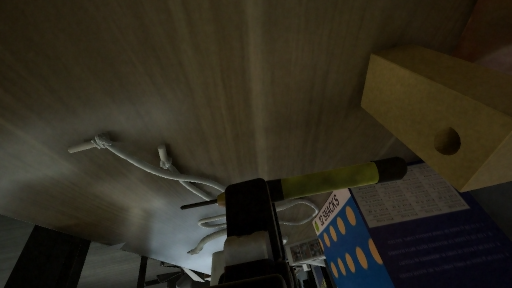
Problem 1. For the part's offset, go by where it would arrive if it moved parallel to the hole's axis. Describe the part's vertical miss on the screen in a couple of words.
Too far down

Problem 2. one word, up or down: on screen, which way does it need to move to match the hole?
up

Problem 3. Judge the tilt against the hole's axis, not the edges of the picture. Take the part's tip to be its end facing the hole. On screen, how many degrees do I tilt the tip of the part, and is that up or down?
4°, up

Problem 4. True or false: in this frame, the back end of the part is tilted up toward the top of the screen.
True

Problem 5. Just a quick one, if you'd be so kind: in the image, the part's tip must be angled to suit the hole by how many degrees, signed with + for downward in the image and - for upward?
-4°

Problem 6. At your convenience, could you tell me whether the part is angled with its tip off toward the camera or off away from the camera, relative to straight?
Toward

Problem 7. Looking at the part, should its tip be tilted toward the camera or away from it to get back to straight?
away
